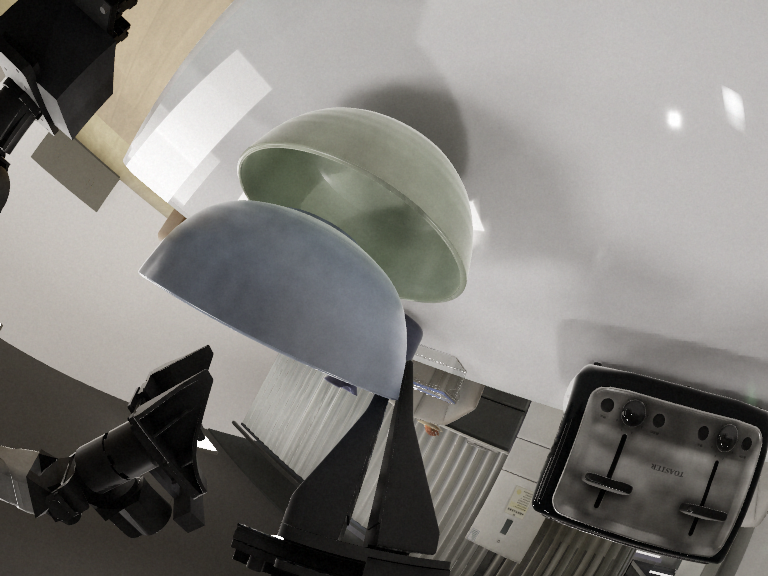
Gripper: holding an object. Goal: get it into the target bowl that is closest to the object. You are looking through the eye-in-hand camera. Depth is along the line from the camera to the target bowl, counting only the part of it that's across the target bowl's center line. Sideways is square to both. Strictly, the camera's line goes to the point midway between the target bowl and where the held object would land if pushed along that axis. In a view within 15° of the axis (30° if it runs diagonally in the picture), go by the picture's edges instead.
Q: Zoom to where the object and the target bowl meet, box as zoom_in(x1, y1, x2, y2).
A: zoom_in(160, 0, 590, 430)
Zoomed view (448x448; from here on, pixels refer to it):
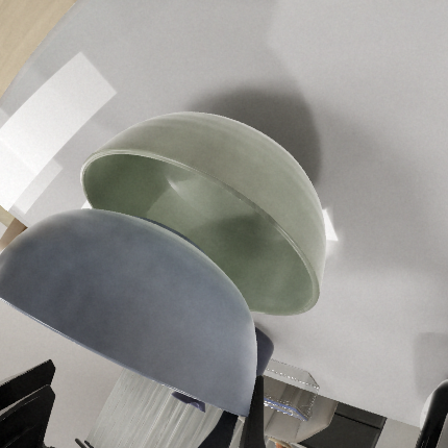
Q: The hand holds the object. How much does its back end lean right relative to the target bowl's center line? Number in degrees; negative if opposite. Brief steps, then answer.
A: Leading end at (163, 247)
50 mm back along its center line: (115, 340)
If it were straight, that would be at (110, 338)
The difference has a component of 5.4 px right
At about 2.21 px/mm, that's 5.4 / 2.21 = 2.4 mm
Its back end leans asin(2.4 / 50) = 3° that way, so its leading end points left
Answer: 3
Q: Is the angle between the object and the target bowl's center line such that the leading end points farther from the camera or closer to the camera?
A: farther
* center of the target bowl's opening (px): (191, 248)
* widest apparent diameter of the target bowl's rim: 260 px
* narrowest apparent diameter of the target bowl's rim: 103 px
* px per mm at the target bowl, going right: 2.1
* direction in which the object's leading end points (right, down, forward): [0.39, -0.87, 0.30]
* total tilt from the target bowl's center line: 3 deg
